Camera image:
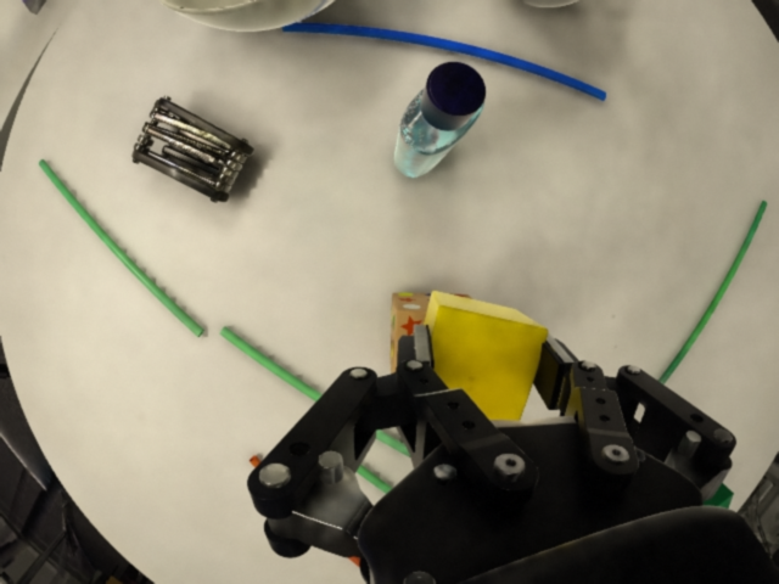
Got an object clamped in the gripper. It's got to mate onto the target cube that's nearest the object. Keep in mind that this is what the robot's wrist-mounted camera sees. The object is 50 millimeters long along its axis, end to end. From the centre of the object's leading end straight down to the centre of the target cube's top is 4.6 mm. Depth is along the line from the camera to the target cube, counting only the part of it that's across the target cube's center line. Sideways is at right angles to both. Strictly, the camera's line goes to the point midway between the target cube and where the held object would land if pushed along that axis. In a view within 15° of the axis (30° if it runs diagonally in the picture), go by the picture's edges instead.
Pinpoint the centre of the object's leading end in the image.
[464, 342]
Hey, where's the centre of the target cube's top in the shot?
[440, 358]
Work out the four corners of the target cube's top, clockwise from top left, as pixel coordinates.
[396, 310], [491, 314], [478, 399], [390, 397]
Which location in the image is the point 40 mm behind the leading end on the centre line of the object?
[477, 366]
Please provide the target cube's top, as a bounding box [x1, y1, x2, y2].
[390, 310, 491, 399]
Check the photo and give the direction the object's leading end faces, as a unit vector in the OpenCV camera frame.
[0.05, -0.14, 0.99]
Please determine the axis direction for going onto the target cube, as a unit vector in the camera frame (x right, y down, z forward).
[-0.01, -0.19, 0.98]
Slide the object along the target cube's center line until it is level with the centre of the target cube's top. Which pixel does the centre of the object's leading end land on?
[462, 339]
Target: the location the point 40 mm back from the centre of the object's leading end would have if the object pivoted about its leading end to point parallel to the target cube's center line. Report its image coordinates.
[482, 371]
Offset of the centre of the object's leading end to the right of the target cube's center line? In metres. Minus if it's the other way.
0.0160
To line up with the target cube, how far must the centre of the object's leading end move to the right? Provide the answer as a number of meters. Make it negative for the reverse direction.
-0.0160
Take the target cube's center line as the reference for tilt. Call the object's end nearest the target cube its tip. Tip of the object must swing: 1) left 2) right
1
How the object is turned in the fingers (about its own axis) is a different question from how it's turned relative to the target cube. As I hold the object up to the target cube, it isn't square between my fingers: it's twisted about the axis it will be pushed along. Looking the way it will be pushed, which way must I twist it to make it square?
Counterclockwise
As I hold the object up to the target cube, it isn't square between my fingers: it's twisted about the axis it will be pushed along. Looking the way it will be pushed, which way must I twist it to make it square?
Counterclockwise
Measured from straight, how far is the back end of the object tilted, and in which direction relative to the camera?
5°, toward the camera
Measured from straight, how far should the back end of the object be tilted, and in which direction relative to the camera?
5°, away from the camera
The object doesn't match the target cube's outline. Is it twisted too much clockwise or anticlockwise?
clockwise
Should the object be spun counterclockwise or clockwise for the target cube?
Counterclockwise
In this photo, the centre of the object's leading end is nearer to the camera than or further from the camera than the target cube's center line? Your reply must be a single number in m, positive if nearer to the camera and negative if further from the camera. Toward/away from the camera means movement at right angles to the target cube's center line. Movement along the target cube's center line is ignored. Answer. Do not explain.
0.0036
